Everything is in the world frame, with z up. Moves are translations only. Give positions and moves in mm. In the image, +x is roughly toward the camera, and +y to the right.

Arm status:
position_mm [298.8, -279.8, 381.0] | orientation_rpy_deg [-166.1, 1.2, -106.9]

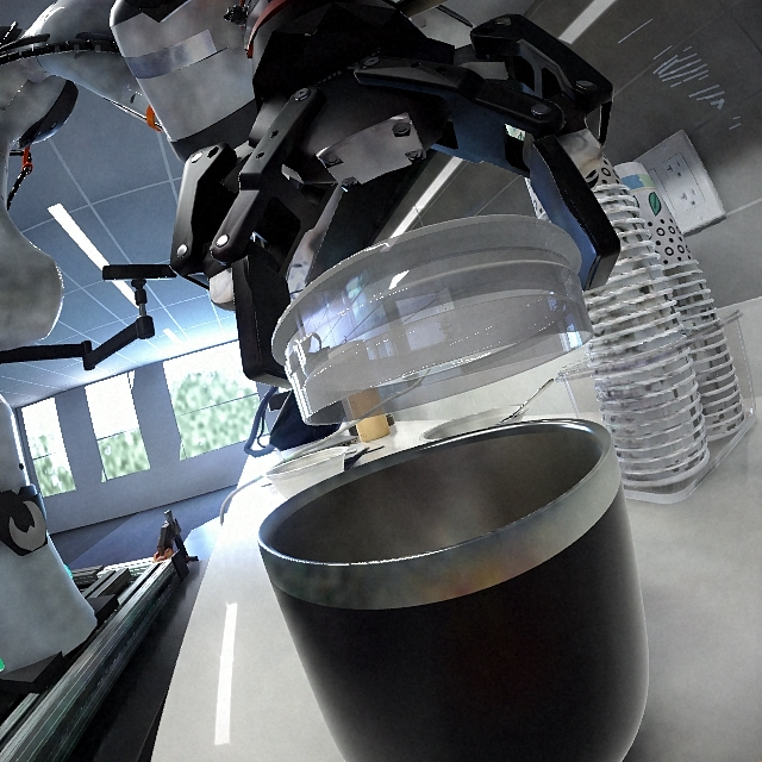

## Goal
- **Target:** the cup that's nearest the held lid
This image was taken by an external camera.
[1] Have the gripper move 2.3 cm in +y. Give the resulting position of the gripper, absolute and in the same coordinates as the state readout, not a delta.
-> [298.8, -256.8, 381.0]

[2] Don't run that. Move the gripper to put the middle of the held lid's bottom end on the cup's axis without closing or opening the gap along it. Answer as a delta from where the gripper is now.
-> [8.6, -11.0, 0.0]
